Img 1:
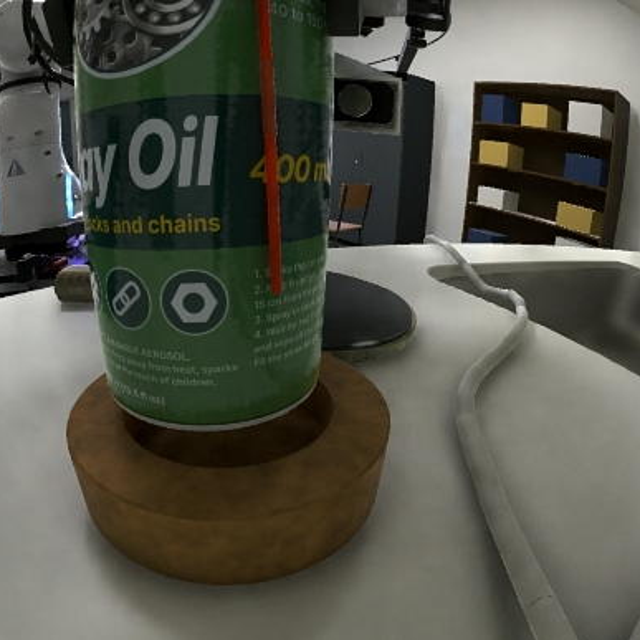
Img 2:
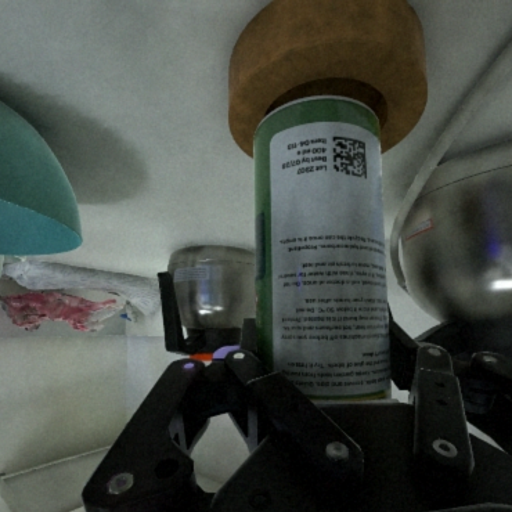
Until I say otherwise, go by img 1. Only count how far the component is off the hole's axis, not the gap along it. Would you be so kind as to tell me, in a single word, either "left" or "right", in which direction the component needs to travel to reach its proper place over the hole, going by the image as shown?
right
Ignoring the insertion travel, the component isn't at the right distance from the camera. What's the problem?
It's too far from the camera.
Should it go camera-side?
Yes.
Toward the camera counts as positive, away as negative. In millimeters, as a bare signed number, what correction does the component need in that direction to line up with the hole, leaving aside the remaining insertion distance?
3.9
